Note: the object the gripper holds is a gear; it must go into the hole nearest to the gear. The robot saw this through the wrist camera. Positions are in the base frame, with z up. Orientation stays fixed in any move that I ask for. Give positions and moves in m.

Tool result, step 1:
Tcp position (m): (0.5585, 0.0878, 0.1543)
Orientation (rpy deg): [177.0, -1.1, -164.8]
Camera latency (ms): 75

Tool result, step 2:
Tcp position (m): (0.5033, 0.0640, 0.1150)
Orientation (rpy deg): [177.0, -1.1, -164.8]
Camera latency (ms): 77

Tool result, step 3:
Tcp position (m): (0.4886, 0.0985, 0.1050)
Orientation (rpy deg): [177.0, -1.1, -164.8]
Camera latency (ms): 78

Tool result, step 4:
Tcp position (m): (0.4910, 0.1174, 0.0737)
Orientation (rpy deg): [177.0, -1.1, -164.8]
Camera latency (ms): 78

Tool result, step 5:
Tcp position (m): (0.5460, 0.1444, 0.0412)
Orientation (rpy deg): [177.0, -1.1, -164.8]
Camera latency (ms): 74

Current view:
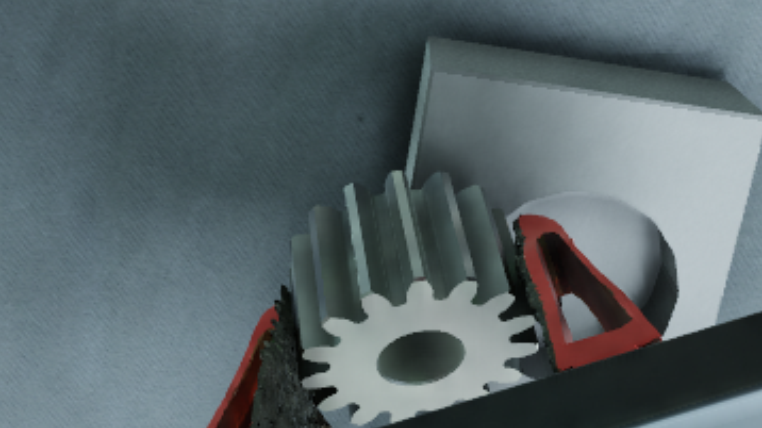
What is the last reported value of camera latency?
74 ms
